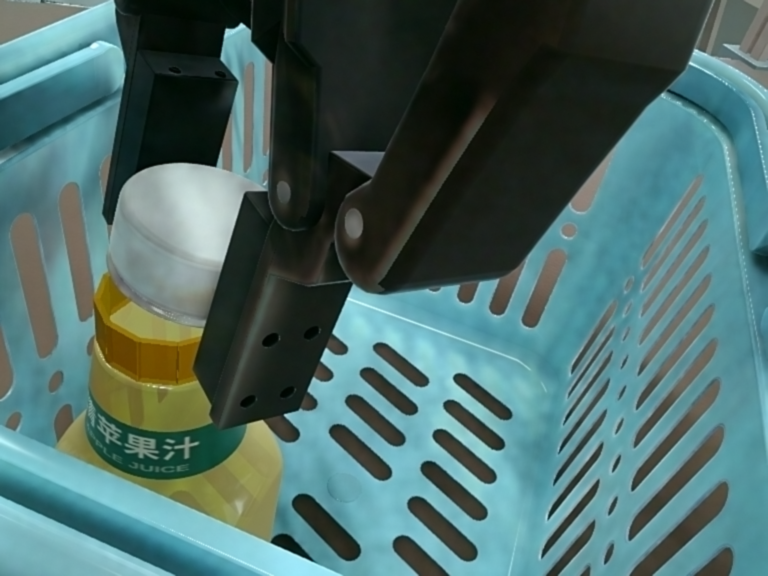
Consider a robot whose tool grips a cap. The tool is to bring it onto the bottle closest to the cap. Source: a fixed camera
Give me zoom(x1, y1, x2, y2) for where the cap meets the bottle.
zoom(20, 140, 320, 440)
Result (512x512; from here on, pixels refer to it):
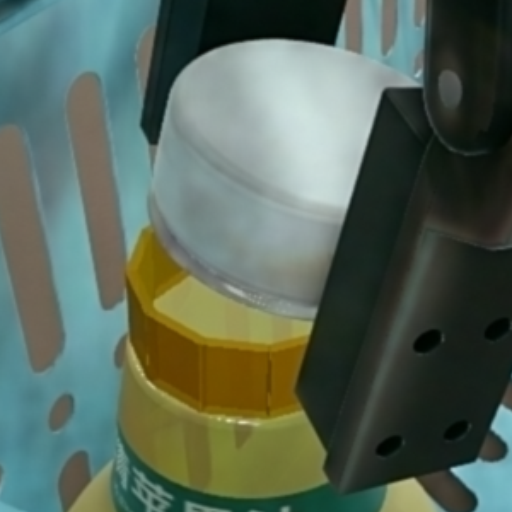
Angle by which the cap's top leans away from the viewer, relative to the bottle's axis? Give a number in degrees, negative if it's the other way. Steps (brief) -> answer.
If it were straight, the cap would be seen about 51° from end-on
It's seen about 53° from end-on
Its top leans 53 - 51 = 2° away from the viewer, so its lower end points toward the viewer
=> +2
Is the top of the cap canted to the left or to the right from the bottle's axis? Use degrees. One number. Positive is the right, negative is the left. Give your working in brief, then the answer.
Lower end at (301, 223)
10 mm back along its center line: (318, 163)
If it were straight, that would be at (305, 162)
The difference has a component of 13.3 px to the right
At about 8.03 px/mm, that's 13.3 / 8.03 = 1.7 mm
Its top leans asin(1.7 / 10) = 10° that way, so its lower end points to the left
=> +10
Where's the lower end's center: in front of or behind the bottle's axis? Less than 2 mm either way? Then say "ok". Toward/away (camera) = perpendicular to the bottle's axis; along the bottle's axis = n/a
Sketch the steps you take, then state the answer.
Lower end at (301, 223), bottle at (258, 265)
Gap along the axis ≈ 6.3 mm
Pushed straight on, it lands at (300, 259)
Its miss has a component of 7.4 px away from the viewer
Scale that way ≈ 4.84 px/mm
Offset = 7.4 / 4.84 = 1.5 mm
=> ok
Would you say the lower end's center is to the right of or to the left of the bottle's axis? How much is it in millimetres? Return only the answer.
Right, 5.4 mm
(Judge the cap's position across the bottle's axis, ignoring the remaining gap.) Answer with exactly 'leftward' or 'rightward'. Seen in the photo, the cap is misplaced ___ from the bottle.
rightward
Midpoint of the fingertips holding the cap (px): (292, 290)
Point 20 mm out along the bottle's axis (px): (261, 143)
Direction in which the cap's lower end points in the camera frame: [-0.36, 0.75, 0.55]
